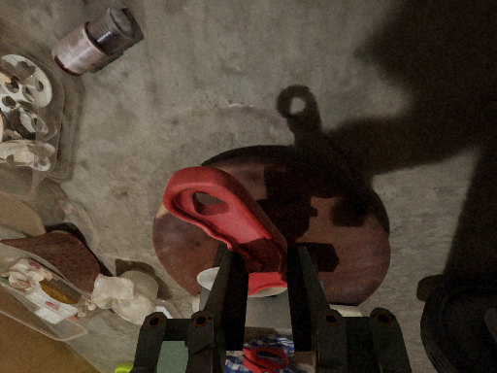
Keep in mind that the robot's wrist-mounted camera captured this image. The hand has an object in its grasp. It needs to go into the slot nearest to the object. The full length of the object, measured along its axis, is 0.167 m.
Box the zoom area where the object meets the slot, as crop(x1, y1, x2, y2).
crop(80, 63, 390, 373)
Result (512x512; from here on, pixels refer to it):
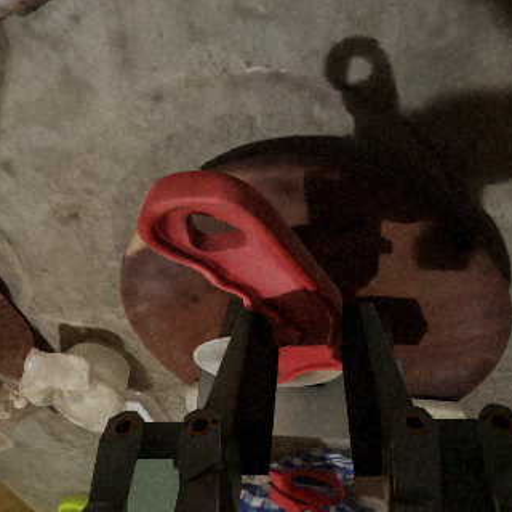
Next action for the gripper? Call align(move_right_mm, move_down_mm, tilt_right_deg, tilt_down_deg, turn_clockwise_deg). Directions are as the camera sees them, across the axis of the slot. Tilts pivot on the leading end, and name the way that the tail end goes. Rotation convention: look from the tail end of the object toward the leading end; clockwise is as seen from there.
align(-1.2, -1.6, 0, 15, 0)
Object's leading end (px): (274, 386)
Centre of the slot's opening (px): (272, 382)
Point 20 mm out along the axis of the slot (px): (269, 382)
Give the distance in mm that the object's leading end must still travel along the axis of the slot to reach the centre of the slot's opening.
Unclear from nearly end-on: probably 0 to 13 mm. A look from the side would help.
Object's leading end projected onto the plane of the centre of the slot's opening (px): (275, 386)
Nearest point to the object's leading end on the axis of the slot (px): (272, 382)
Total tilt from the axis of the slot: 15°
